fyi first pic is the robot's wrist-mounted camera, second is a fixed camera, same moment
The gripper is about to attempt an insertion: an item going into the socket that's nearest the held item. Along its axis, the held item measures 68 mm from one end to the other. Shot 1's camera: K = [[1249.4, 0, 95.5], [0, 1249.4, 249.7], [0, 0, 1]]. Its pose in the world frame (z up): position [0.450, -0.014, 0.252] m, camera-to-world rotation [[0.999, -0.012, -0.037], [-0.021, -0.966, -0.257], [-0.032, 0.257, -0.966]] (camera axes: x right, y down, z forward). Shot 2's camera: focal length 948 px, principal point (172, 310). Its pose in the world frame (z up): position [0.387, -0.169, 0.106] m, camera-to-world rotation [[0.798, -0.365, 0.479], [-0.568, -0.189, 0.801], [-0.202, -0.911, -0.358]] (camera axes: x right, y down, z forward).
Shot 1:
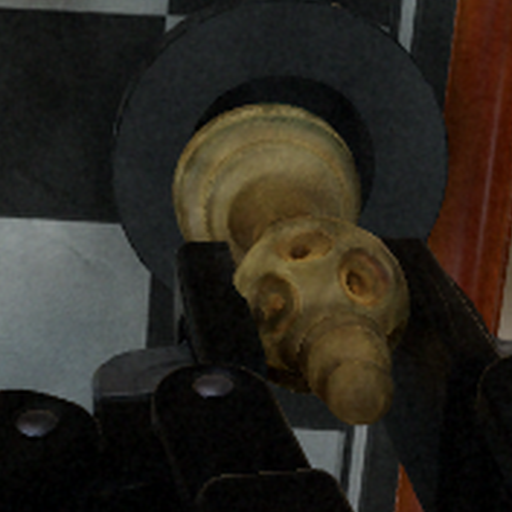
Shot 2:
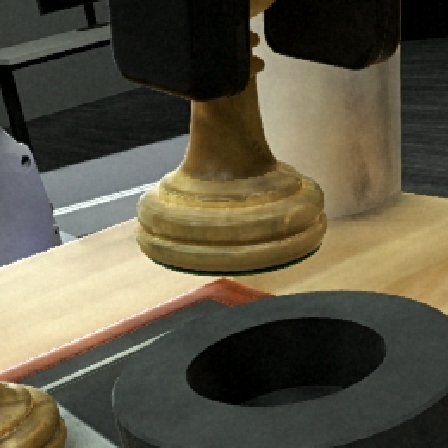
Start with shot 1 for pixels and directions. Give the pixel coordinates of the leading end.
(261, 188)
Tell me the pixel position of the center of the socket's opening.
(279, 169)
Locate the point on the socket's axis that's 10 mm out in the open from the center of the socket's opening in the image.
(286, 181)
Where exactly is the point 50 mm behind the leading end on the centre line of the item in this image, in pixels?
(329, 331)
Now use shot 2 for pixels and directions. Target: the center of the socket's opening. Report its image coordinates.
(284, 359)
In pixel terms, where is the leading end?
(230, 241)
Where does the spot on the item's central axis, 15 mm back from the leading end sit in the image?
(226, 147)
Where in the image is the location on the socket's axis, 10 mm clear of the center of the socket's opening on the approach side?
(274, 303)
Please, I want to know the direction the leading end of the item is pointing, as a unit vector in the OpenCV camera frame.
[0.07, 0.90, 0.43]
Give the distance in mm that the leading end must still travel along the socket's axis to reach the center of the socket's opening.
22.2 mm
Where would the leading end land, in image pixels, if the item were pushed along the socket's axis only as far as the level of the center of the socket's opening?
(254, 369)
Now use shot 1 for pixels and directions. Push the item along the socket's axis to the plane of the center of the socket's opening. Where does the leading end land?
(249, 161)
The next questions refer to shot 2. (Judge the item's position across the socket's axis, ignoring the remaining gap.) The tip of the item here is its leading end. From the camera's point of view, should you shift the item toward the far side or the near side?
The far side
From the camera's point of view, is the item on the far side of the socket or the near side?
The near side
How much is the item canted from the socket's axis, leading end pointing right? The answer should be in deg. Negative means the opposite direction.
-8
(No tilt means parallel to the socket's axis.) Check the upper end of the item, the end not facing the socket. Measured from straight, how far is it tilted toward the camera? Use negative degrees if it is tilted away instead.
4°
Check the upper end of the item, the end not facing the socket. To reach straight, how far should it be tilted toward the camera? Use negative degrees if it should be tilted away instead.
-4°
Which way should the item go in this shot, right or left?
It should go right.
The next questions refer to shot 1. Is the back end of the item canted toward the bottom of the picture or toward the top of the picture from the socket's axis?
down
